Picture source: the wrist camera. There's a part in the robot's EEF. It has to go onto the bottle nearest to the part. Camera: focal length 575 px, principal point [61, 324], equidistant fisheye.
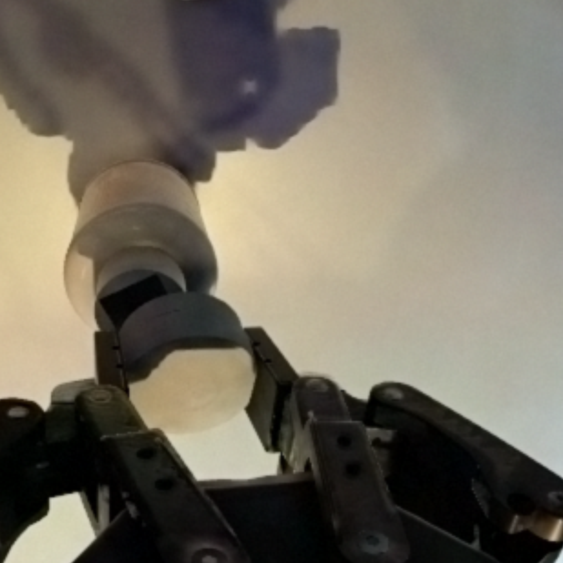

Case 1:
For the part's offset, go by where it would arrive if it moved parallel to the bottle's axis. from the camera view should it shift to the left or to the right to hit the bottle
to the left
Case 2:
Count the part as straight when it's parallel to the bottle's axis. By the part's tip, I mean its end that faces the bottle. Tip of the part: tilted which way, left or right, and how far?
4° to the left
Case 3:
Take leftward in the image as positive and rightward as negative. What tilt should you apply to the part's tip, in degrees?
-4°
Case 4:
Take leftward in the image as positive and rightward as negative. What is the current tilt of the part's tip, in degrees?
4°
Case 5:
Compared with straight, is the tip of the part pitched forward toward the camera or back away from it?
The tip is pitched forward toward the camera.
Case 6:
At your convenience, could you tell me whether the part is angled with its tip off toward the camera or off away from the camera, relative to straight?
Toward
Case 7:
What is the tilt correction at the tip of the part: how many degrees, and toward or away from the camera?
10° away from the camera
